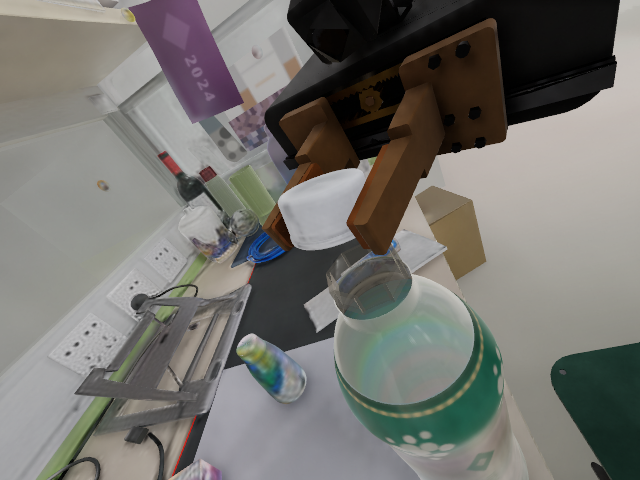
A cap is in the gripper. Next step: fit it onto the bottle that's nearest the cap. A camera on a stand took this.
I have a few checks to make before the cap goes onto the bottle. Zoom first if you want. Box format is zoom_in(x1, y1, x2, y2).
zoom_in(250, 150, 430, 330)
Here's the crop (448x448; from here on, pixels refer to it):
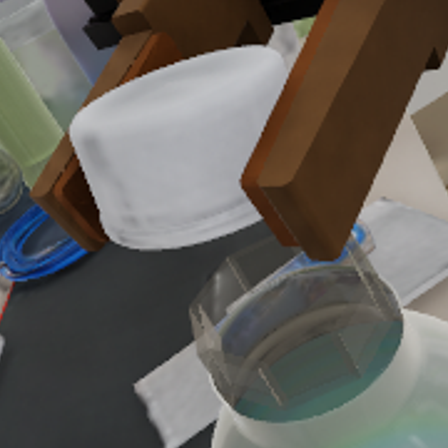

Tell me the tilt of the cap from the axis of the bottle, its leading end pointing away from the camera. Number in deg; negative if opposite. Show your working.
If it were straight, the cap would be seen about 62° from end-on
It's seen about 69° from end-on
Its top leans 69 - 62 = 7° away from the camera, so its leading end points towards the camera
=> -7

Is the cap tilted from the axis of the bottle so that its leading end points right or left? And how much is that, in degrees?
10 deg left

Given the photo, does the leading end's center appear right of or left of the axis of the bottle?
Left

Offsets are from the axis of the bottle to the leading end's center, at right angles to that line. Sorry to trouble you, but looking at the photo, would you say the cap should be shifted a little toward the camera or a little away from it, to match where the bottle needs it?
toward
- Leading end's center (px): (208, 193)
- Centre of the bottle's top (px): (276, 290)
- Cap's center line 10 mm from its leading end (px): (185, 127)
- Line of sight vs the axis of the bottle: 52 deg
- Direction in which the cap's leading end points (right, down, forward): [0.33, 0.86, 0.39]
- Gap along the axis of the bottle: 8.6 mm
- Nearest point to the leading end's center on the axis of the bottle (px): (247, 240)
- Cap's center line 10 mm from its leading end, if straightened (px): (175, 134)
